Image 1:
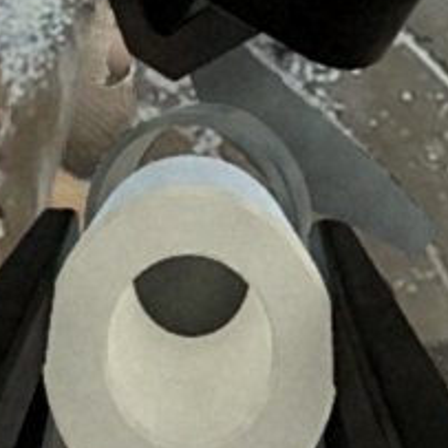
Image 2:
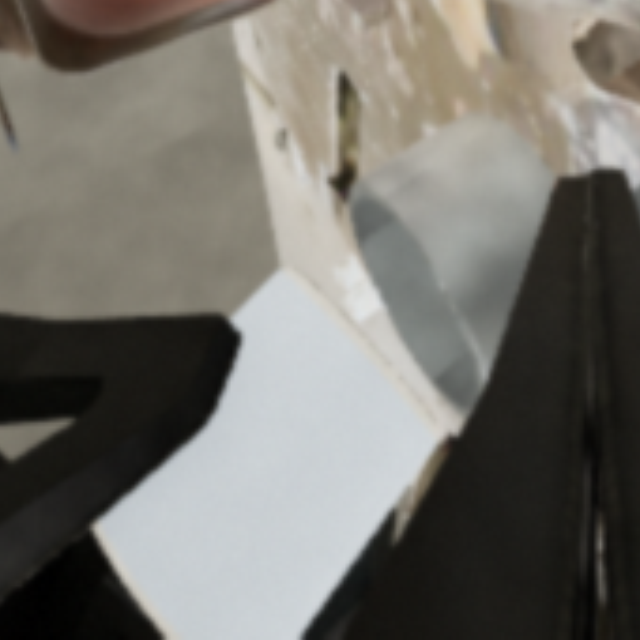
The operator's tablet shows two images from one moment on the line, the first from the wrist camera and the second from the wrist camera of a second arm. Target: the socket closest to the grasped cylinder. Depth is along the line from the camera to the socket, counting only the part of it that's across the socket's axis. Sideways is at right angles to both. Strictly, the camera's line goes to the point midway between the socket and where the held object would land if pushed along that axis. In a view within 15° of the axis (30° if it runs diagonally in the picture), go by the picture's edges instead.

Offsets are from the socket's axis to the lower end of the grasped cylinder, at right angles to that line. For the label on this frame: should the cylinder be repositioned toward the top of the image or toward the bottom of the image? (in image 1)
Top
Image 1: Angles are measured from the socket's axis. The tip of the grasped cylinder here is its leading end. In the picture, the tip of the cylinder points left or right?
left
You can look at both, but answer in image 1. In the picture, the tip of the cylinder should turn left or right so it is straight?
right
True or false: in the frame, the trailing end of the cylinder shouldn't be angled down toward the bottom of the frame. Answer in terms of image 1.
False
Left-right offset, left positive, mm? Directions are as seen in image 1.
-3.1 mm
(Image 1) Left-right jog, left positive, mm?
3.1 mm
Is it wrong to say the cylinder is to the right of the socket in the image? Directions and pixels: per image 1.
No
